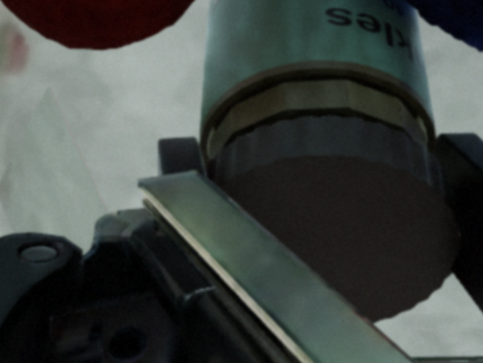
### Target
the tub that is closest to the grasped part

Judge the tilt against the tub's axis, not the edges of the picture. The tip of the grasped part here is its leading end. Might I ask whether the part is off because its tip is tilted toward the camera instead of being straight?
No
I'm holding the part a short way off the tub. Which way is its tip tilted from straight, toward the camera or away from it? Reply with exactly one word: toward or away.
away
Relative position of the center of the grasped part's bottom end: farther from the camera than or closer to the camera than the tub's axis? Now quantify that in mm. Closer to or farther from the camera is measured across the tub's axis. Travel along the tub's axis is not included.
0.5 mm closer
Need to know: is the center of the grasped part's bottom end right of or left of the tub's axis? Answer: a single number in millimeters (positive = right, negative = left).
0.3
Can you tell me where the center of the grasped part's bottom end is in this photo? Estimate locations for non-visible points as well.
[318, 212]
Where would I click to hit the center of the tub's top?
[315, 182]
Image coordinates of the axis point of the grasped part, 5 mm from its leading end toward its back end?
[319, 232]
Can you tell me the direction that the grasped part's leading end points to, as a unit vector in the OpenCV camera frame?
[0.13, -0.71, 0.69]
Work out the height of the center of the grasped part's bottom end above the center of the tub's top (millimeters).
7.7
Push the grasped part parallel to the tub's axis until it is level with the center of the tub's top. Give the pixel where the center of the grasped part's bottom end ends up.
[317, 181]
